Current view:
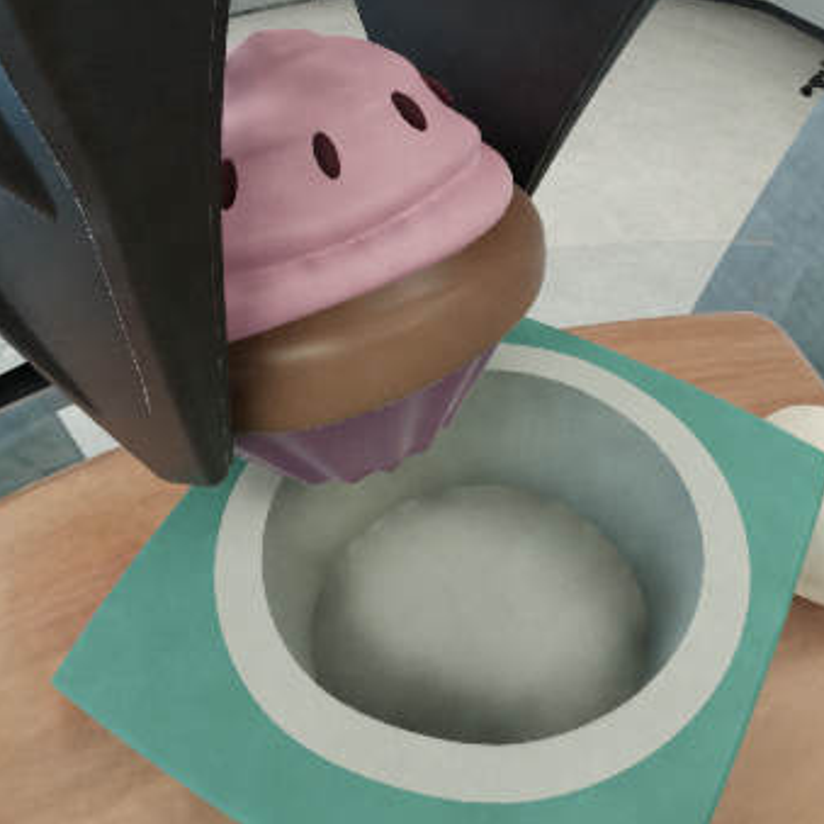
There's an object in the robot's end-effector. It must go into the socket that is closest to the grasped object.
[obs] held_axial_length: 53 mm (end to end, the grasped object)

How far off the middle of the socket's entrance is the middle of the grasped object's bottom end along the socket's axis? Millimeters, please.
2.7 mm
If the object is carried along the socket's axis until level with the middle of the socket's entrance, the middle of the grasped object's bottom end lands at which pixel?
[361, 431]
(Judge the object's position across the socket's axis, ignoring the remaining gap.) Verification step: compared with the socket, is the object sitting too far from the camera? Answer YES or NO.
YES
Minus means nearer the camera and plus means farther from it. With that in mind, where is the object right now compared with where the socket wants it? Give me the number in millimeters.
+18.2 mm
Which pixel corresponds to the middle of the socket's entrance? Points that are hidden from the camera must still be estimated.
[483, 523]
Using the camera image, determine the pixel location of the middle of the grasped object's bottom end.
[358, 418]
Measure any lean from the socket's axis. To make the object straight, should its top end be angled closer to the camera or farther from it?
It should be angled closer to the camera.
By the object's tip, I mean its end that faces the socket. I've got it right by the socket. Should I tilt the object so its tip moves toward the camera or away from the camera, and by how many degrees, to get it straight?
Tip away from the camera, 7°
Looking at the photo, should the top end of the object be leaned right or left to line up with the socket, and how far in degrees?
Right, 6°
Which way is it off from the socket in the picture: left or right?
Left
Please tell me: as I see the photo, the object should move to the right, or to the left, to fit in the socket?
To the right
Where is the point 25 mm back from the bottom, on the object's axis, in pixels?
[313, 261]
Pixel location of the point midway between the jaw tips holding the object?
[362, 321]
